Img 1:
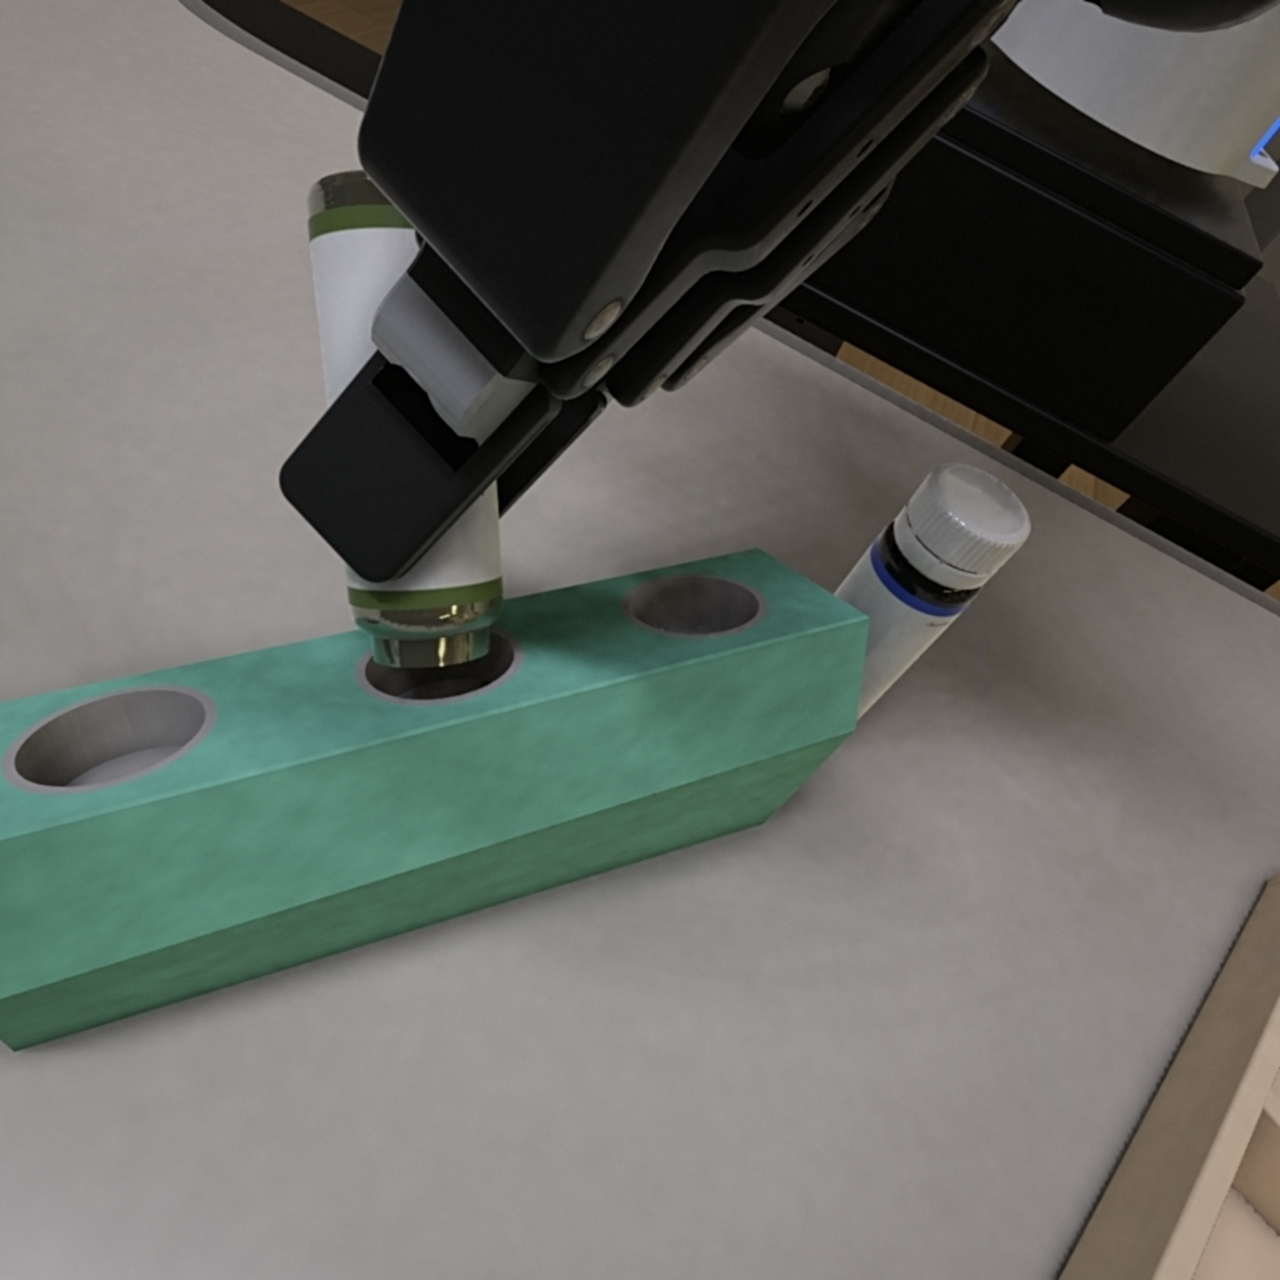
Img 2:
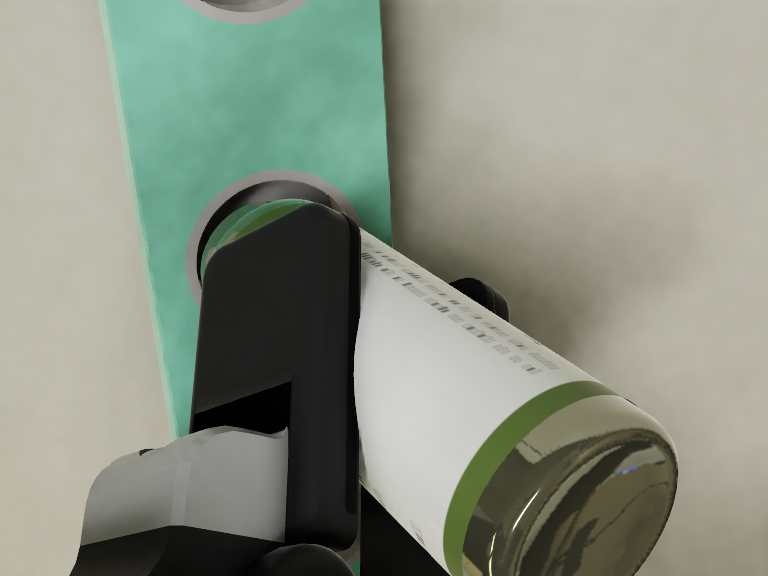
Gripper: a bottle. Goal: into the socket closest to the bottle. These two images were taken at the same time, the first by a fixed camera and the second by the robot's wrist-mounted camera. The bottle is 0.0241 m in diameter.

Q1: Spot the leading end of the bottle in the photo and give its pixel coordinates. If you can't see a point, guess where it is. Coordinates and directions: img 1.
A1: (432, 653)
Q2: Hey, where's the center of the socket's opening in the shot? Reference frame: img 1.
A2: (440, 660)
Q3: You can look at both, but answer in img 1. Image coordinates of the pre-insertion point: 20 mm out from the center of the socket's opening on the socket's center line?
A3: (424, 550)
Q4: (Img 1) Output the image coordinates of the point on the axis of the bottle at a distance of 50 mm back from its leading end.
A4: (404, 328)
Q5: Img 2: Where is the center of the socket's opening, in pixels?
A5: (278, 259)
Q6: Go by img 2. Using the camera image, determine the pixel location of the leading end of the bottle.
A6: (258, 260)
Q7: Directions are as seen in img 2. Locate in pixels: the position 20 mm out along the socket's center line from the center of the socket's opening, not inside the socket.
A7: (312, 308)
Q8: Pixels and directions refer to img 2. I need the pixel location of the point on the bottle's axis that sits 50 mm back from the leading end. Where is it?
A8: (471, 433)
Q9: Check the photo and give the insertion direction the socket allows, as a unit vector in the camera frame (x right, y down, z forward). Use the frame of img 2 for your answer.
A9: [-0.32, -0.36, 0.88]
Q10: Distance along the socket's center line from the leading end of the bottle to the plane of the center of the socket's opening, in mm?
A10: 3.7 mm
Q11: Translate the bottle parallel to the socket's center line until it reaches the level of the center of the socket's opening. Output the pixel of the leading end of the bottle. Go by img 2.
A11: (253, 252)
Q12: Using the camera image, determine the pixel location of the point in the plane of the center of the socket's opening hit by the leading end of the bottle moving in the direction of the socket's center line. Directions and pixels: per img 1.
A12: (435, 672)
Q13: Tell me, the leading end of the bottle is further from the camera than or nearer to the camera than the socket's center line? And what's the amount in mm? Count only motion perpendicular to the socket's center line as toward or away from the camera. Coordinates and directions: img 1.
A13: nearer, 3.9 mm
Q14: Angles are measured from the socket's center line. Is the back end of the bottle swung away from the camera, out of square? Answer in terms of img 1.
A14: Yes
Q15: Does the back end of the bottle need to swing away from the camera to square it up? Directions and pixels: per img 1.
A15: No
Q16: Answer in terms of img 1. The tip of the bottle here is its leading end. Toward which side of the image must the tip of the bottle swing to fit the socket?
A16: Right
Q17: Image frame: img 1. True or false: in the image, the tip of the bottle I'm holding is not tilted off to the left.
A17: False
